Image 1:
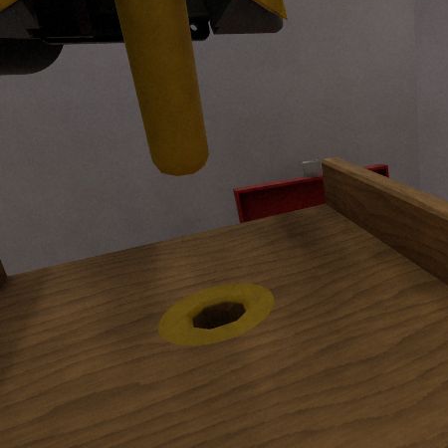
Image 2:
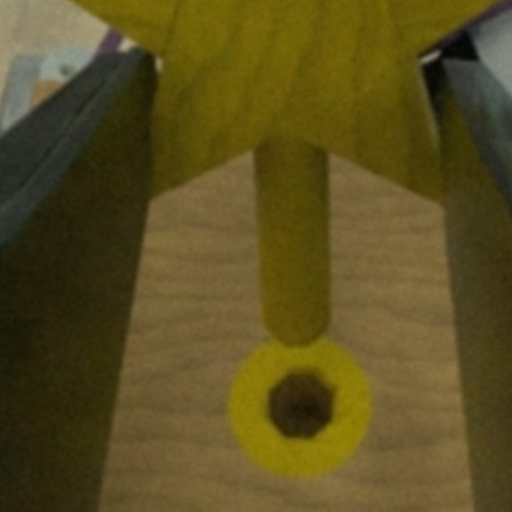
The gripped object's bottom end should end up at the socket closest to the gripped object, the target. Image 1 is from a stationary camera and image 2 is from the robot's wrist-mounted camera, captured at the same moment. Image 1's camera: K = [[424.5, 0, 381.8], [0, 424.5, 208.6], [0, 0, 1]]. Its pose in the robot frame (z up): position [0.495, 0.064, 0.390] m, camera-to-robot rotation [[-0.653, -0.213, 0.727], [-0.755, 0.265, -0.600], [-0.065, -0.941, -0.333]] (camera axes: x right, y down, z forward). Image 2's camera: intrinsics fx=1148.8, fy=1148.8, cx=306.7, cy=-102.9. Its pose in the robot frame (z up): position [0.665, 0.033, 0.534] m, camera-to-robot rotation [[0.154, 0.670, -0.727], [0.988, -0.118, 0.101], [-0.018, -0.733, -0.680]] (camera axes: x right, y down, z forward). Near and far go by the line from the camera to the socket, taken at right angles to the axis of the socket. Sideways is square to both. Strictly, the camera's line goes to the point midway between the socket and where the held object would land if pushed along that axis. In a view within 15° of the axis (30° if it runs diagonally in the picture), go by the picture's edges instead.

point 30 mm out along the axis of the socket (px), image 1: (188, 178)
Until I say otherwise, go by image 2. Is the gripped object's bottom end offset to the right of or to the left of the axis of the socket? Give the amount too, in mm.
0.2 mm right
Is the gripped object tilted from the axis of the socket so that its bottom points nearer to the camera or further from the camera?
nearer
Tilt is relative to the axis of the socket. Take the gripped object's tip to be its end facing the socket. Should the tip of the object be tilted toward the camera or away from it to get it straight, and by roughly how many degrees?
Away from the camera, 15°
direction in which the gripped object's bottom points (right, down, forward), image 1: [-0.08, 0.84, 0.53]
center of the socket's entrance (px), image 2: (299, 402)
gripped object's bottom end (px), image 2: (297, 327)
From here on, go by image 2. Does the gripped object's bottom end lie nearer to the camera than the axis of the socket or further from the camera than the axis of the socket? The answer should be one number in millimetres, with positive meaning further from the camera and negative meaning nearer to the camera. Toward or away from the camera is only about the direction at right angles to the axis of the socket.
-2.7
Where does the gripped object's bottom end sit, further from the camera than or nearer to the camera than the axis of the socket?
nearer
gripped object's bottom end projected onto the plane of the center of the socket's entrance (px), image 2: (302, 419)
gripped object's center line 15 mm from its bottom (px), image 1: (168, 92)
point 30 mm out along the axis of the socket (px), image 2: (295, 316)
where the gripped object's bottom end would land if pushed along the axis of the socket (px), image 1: (214, 305)
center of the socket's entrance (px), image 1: (218, 310)
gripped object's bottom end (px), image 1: (182, 167)
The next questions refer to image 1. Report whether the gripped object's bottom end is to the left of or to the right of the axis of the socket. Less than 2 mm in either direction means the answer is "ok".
ok
